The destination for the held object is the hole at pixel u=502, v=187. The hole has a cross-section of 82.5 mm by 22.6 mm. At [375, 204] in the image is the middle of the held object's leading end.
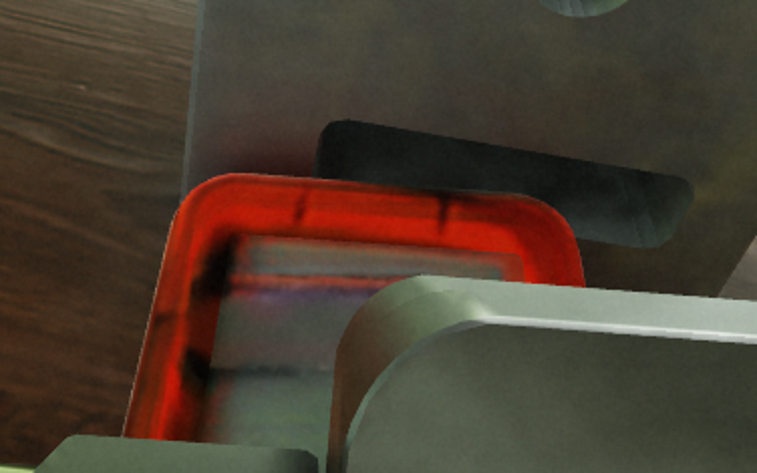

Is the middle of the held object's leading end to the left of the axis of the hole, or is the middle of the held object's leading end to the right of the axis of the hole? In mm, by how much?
27 mm left

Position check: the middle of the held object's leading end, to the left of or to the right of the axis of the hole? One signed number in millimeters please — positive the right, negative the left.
-27

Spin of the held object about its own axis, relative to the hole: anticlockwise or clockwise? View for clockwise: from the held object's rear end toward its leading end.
anticlockwise

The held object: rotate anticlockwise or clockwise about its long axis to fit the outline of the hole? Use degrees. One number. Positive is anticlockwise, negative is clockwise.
-6

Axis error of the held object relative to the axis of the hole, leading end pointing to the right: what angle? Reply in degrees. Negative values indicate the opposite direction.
0

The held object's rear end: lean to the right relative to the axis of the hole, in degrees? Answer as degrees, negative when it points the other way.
0

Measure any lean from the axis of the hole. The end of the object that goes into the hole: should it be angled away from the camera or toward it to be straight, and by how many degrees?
Away from the camera, 9°

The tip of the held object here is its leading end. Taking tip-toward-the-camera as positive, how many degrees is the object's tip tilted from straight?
9 degrees

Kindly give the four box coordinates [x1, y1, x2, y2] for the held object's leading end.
[216, 165, 541, 241]

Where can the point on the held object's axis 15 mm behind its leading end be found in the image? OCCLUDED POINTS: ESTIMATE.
[374, 265]

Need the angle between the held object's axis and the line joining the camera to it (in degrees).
53

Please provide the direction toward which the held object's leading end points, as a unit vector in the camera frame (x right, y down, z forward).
[0.02, -0.68, 0.73]

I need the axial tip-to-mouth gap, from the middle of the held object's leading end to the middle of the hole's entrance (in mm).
5

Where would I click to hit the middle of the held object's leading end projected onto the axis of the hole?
[504, 203]
